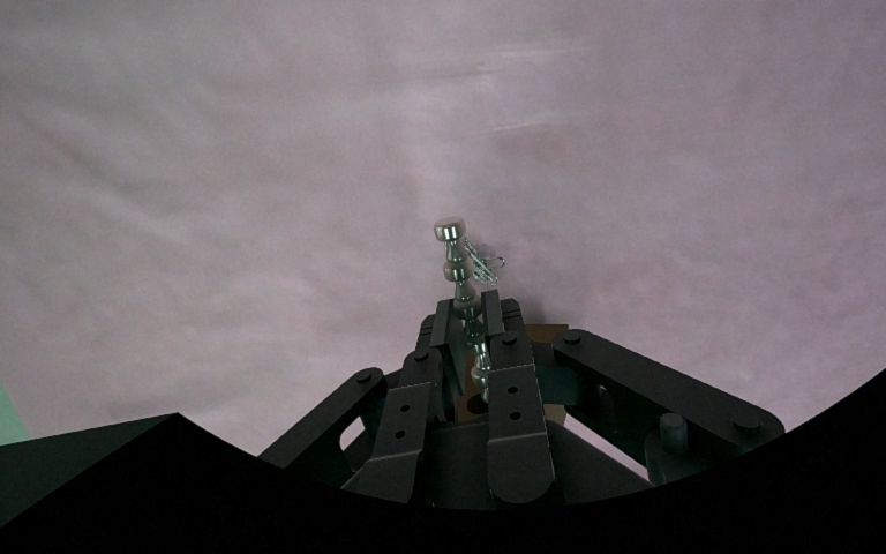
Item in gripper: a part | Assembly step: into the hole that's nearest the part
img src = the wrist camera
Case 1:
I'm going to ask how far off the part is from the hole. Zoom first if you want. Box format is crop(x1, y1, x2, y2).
crop(410, 310, 550, 450)
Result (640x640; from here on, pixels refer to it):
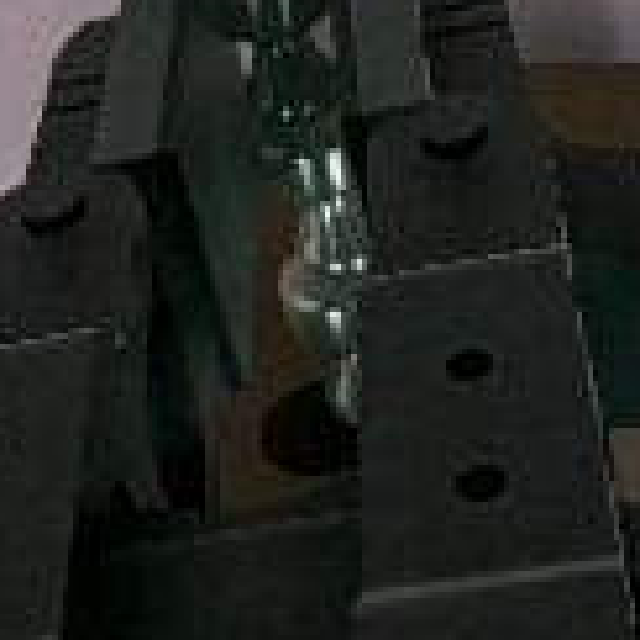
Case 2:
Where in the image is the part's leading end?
(377,403)
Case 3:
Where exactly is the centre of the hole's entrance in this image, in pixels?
(327,424)
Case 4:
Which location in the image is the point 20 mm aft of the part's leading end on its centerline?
(330,230)
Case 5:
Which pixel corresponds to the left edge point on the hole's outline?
(258,444)
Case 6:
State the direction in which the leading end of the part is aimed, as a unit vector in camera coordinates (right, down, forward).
[0.26, 0.89, 0.37]
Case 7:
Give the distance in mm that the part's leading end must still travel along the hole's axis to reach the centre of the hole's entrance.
2.8 mm
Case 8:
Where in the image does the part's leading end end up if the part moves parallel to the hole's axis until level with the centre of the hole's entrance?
(383,426)
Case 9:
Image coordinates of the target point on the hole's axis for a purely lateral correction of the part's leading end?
(320,402)
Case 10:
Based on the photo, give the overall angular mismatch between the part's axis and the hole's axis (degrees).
1
